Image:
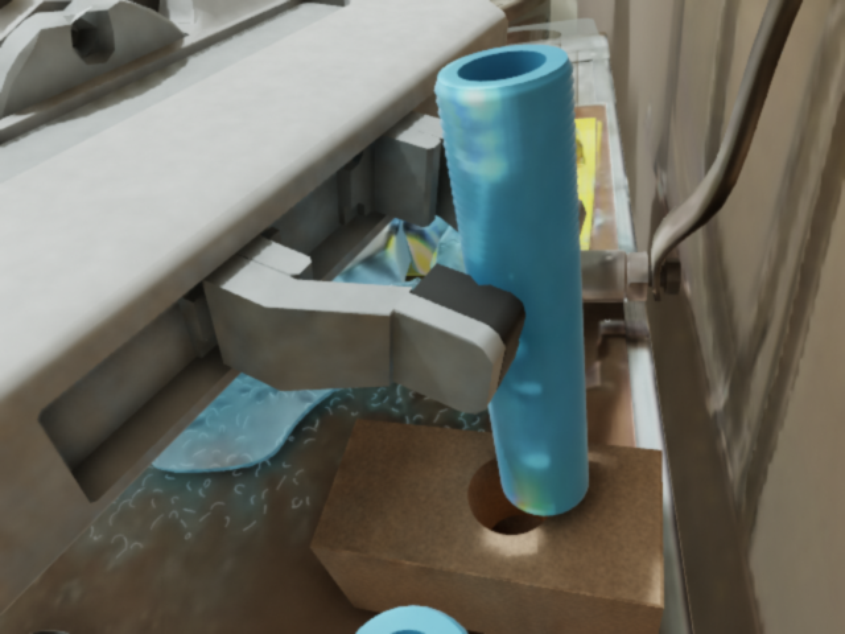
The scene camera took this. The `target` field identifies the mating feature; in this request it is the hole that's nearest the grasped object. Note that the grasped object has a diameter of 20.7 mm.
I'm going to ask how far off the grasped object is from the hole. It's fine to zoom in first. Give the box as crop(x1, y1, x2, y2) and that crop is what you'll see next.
crop(260, 184, 710, 634)
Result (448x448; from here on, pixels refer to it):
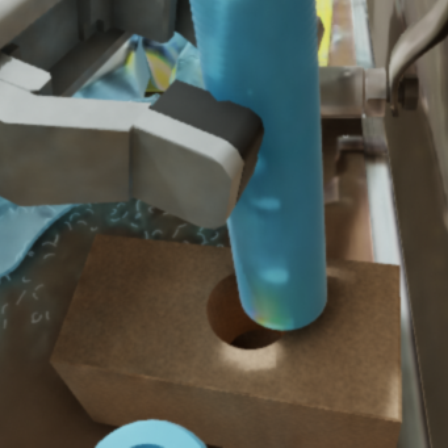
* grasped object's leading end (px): x=282, y=294
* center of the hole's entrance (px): x=249, y=308
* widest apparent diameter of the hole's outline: 87 px
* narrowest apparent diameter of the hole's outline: 79 px
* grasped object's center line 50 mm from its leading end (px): x=266, y=133
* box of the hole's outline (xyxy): [206, 270, 293, 349]
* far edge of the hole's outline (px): x=244, y=270
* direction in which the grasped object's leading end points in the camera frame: [0.18, 0.78, 0.60]
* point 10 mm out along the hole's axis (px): x=245, y=287
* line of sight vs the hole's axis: 28°
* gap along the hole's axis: 3.8 mm
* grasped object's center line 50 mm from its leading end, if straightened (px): x=268, y=159
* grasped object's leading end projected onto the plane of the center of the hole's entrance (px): x=283, y=302
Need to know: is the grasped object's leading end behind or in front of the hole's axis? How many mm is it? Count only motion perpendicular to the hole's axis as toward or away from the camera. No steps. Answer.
behind, 0.6 mm
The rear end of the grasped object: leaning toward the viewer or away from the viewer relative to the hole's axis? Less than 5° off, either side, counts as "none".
away
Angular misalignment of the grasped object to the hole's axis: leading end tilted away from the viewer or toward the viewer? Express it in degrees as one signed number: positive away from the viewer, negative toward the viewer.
-8
